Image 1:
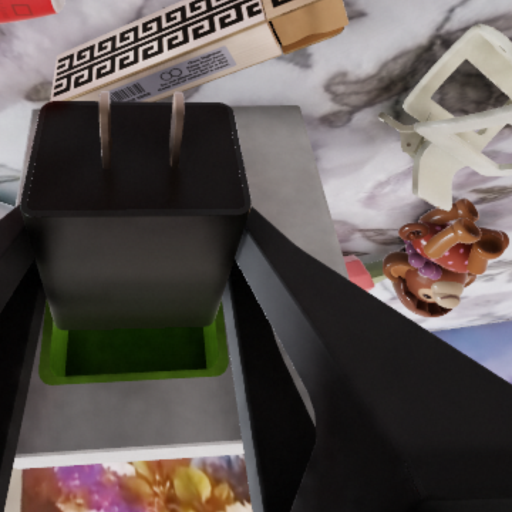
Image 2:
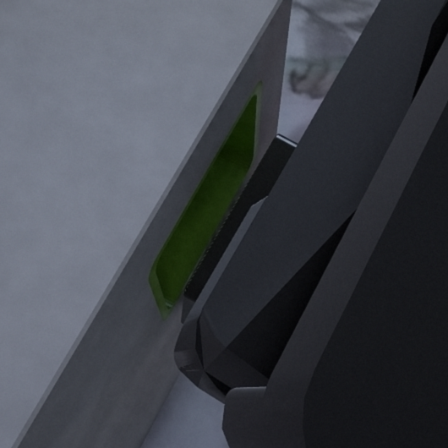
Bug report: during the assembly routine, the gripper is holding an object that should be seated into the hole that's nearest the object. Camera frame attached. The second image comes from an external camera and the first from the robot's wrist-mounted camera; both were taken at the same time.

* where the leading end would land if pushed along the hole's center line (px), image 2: (210, 223)
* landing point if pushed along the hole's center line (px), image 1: (136, 279)

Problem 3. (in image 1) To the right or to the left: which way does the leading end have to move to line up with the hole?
left

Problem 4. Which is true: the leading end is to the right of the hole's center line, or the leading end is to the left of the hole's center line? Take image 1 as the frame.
right

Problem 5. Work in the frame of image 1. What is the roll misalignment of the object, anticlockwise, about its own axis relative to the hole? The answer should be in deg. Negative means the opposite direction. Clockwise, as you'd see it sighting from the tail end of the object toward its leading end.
-1
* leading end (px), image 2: (226, 230)
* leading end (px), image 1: (136, 274)
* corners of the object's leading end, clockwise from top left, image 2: (278, 126), (260, 184), (178, 324), (182, 291)
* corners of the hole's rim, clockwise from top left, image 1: (59, 257), (208, 252), (220, 368), (47, 377)

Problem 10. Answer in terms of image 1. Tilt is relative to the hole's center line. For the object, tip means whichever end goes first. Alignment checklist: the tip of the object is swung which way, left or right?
left
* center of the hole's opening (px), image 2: (210, 206)

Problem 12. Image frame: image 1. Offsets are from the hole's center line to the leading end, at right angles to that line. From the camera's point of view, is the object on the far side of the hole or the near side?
The far side

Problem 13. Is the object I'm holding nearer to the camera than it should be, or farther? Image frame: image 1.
It's farther than it should be.

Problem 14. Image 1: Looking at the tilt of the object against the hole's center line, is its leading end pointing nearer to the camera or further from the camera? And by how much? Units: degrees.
nearer, 6 degrees
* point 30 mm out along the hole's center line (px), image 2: (343, 267)
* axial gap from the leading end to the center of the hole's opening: 4 mm
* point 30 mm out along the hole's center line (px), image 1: (132, 268)
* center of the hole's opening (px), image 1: (134, 309)
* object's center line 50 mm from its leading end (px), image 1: (138, 157)

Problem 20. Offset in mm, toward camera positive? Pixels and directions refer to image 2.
-7 mm

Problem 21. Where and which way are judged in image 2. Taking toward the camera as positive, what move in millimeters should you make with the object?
7 mm
